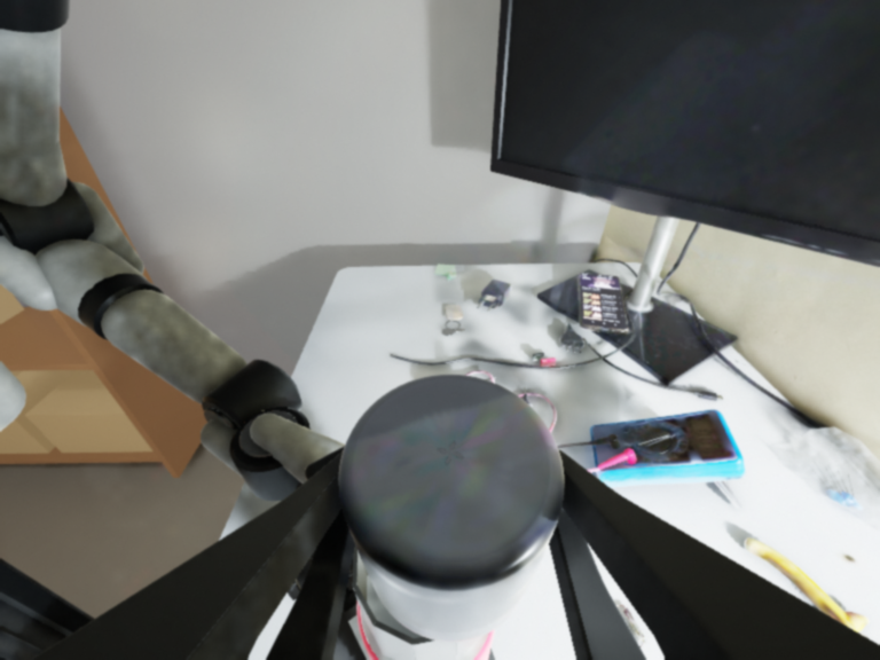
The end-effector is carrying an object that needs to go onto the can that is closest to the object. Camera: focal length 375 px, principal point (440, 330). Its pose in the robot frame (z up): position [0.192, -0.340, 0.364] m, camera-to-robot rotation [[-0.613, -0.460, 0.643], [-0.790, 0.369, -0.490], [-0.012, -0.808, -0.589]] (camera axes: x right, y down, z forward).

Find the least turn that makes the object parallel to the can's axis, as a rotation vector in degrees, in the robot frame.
[4, 4, 0]
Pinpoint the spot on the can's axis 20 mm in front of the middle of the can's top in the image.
(422, 520)
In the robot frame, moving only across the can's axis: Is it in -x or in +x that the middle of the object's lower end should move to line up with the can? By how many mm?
+x, 3 mm
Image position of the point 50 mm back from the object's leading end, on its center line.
(450, 453)
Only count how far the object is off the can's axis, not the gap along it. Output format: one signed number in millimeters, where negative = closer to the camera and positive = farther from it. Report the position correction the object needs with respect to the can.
-2
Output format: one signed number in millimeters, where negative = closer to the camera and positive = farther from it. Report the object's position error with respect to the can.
2
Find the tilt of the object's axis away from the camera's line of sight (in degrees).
19°
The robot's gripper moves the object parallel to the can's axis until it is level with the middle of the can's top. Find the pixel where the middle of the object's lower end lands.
(450, 542)
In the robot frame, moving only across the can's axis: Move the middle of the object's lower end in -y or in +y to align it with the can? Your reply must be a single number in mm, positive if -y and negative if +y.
-8
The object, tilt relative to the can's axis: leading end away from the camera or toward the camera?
Away
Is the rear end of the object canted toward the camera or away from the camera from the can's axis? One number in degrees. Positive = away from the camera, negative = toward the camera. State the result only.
-6
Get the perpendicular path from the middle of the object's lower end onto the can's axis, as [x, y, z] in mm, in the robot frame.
[2.8, 8.1, 0.0]
